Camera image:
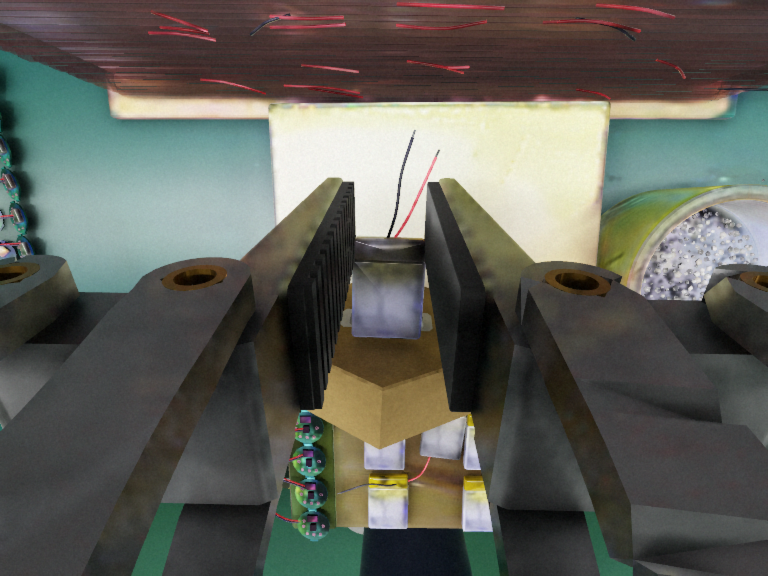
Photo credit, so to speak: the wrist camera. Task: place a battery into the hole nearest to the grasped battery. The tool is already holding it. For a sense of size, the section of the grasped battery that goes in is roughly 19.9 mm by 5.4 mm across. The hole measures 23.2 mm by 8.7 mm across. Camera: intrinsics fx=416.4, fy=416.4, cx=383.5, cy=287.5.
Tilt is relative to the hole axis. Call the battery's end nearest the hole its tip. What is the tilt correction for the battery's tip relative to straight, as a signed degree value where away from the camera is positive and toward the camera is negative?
+9°
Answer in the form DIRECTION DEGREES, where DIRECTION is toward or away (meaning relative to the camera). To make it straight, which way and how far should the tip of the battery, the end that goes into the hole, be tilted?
away 9
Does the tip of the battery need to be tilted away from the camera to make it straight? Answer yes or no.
yes
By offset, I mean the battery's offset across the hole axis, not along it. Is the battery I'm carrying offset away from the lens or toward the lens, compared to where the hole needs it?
It's offset toward the lens.
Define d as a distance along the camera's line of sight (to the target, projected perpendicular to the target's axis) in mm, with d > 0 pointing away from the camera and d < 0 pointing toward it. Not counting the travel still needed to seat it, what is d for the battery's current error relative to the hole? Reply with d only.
-11.5
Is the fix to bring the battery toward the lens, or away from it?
Away from the lens, 11.5 mm.
